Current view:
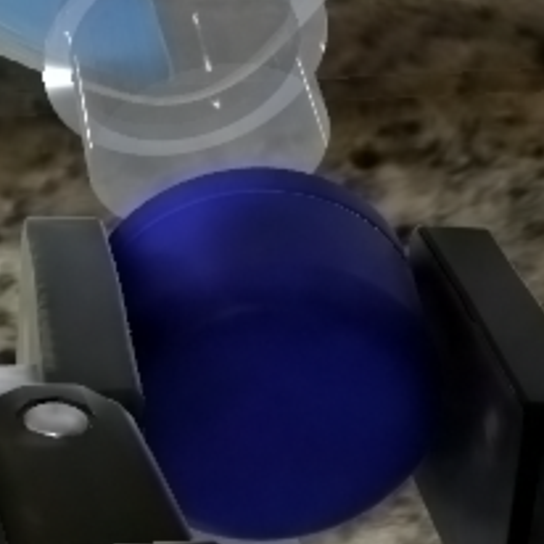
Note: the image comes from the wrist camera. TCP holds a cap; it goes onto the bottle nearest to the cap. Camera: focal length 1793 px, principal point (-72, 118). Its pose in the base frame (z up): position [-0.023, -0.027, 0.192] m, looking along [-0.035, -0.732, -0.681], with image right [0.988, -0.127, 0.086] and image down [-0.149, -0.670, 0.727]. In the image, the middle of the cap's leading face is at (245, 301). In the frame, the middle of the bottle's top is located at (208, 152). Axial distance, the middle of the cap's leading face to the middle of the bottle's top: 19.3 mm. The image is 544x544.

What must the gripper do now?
Tilt the cap's rear end 18° farther from the camera, pivoting on its leading end. Then guide it straight on.
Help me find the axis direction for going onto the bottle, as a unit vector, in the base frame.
[0.00, 0.00, -1.00]
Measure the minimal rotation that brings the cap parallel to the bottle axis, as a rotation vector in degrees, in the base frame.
[17, 4, 0]
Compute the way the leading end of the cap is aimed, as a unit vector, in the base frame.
[0.07, -0.30, -0.95]
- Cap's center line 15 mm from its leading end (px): (267, 402)
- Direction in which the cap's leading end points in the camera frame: [0.02, -0.50, 0.86]
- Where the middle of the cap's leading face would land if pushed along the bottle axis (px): (206, 151)
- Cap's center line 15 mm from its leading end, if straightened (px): (279, 435)
